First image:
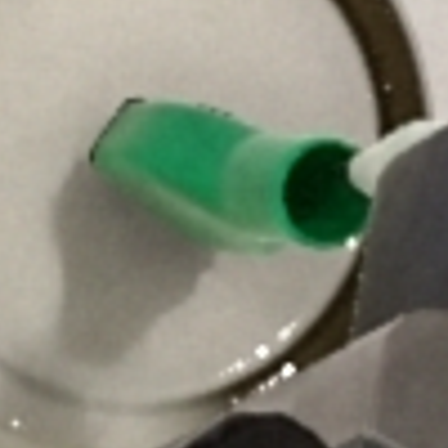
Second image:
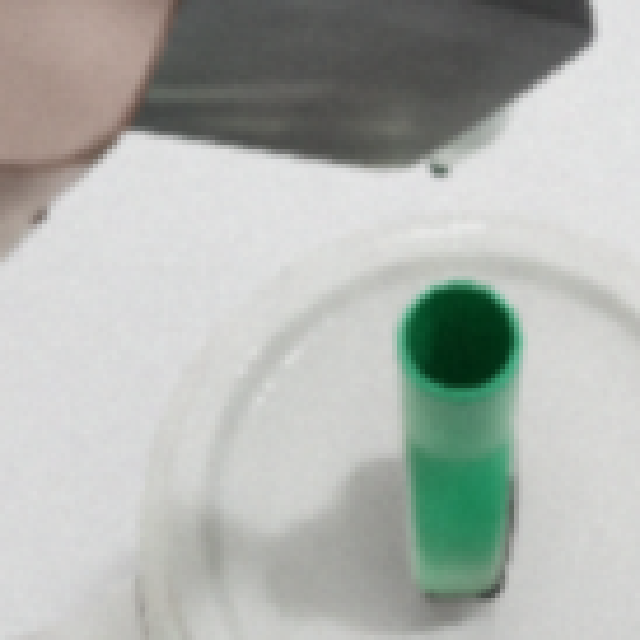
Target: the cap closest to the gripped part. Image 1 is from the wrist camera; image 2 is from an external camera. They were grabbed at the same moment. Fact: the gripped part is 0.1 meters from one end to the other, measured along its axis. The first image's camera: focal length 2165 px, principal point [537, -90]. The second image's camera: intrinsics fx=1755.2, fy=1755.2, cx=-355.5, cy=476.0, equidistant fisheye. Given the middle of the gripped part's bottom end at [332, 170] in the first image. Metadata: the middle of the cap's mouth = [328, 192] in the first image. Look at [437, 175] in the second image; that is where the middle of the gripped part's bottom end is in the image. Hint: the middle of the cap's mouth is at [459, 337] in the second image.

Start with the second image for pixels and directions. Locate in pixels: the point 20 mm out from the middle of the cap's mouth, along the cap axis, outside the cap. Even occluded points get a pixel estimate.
[459, 224]
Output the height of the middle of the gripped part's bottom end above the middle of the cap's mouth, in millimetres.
15 mm
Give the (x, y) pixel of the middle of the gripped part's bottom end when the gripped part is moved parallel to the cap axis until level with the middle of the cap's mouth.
[440, 264]
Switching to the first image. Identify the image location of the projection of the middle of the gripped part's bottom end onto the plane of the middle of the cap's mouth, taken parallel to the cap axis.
[267, 164]
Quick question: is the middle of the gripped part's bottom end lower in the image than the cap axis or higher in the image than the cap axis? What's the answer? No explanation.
Higher
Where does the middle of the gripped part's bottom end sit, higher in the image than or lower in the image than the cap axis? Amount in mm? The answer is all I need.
Higher, 2 mm
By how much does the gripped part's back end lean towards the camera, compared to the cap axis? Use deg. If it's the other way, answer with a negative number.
-9
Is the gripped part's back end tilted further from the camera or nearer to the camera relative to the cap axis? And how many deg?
Further, 9°
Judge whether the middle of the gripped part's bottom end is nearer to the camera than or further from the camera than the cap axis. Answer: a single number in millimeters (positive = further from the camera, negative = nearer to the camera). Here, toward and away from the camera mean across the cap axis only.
-6
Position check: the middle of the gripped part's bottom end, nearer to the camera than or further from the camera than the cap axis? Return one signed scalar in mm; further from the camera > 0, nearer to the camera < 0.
-6
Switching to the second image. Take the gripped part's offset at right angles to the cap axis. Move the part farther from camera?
No
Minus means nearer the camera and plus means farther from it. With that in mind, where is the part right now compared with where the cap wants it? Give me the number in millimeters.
+7 mm
